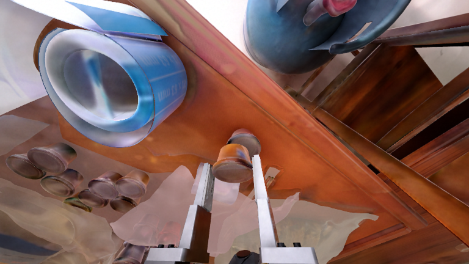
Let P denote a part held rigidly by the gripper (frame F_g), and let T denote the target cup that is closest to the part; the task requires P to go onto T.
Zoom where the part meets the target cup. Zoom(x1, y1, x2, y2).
zoom(190, 100, 290, 200)
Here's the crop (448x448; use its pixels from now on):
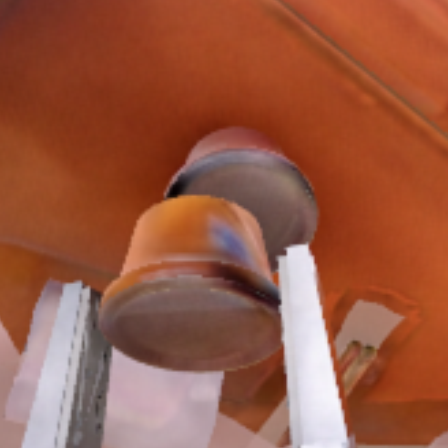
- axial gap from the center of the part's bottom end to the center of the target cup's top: 0.0122 m
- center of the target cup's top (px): (239, 222)
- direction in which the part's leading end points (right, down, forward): [0.03, -0.72, 0.69]

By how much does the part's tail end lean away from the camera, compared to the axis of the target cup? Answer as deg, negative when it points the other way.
17

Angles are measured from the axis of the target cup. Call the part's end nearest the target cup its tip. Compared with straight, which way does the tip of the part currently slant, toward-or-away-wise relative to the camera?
Toward the camera
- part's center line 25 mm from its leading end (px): (194, 329)
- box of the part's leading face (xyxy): [135, 192, 260, 267]

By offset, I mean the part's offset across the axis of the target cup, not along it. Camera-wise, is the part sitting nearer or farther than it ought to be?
nearer
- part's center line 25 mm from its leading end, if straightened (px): (195, 306)
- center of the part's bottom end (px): (198, 232)

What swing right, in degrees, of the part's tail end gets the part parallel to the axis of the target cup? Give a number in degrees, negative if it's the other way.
1

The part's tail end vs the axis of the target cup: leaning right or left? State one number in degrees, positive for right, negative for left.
-1
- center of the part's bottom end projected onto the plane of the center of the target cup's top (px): (199, 203)
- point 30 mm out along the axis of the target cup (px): (244, 304)
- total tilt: 17°
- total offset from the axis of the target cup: 0.0121 m
